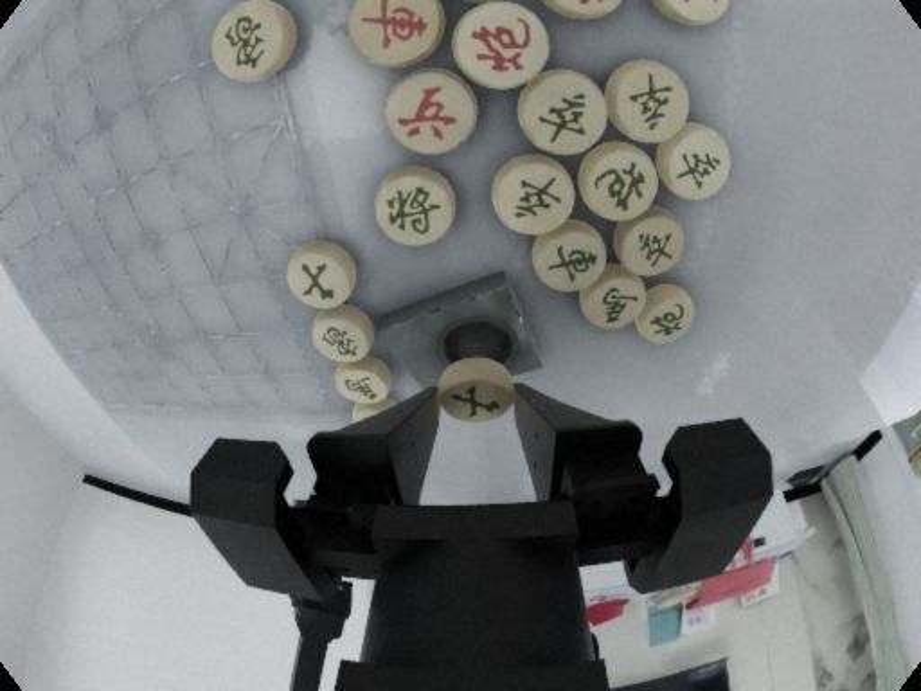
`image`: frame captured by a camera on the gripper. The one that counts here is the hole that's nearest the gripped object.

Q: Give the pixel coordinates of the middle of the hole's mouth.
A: [477, 348]

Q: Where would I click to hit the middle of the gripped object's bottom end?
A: [476, 381]

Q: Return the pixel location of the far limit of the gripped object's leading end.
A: [476, 402]

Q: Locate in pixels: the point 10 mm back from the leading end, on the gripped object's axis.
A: [476, 397]

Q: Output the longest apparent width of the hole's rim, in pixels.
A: 69 px

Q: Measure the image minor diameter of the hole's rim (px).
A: 50 px

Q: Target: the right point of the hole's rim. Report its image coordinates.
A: [512, 348]

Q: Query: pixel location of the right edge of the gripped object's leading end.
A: [511, 380]

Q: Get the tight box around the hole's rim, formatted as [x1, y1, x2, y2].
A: [442, 321, 512, 371]

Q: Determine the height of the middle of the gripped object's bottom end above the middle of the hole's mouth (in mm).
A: 28.6 mm

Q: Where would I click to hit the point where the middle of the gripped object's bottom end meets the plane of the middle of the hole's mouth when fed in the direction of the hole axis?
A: [475, 341]

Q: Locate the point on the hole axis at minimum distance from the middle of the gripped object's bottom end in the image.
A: [478, 387]

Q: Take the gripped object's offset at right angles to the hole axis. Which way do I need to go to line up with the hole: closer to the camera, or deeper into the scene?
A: Deeper into the scene.

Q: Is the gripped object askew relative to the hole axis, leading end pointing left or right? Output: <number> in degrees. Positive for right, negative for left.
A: -1

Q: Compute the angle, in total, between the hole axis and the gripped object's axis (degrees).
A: 1 degree
